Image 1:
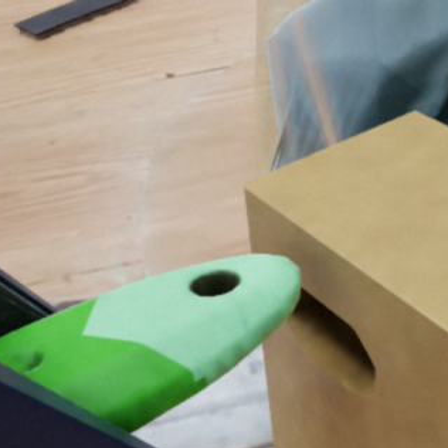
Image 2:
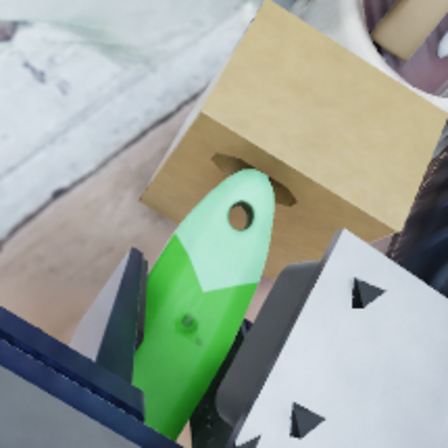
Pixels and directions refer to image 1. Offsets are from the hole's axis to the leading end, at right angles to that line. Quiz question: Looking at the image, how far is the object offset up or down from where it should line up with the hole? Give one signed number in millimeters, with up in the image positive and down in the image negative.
+14.0 mm

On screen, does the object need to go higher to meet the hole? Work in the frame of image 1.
No

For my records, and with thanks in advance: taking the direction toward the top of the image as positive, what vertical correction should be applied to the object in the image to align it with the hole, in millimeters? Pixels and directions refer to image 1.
-14.0 mm

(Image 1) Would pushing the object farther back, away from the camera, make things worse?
No

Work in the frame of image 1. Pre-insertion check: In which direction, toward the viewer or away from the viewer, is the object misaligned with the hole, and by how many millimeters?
Toward the viewer, 10.0 mm

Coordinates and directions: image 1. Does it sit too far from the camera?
No.
